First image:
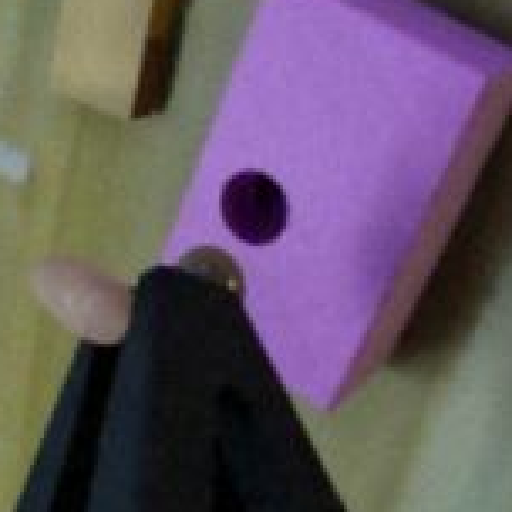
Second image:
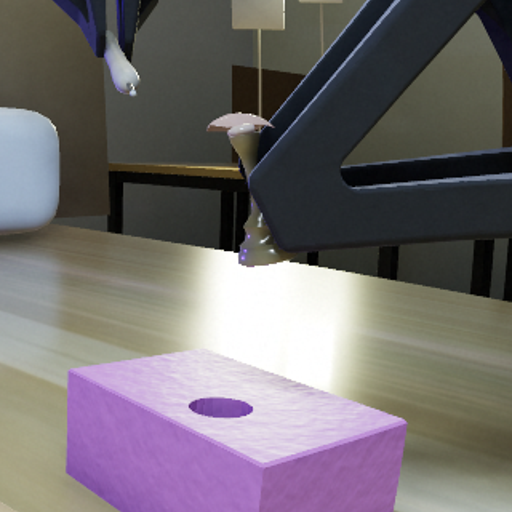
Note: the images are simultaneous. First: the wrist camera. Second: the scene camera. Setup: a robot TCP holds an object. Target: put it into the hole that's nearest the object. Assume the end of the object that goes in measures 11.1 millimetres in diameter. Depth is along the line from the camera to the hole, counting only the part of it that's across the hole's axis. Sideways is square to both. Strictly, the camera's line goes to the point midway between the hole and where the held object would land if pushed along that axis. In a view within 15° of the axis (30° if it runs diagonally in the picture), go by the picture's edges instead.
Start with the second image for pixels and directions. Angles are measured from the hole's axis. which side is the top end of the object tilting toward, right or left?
left

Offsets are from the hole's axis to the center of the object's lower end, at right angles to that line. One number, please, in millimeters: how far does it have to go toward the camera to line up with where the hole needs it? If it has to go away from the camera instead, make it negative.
+6 mm

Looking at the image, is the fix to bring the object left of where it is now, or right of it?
The fix is to bring it left.

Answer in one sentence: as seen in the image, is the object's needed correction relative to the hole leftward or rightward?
Its needed correction is leftward.

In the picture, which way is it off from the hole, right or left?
right
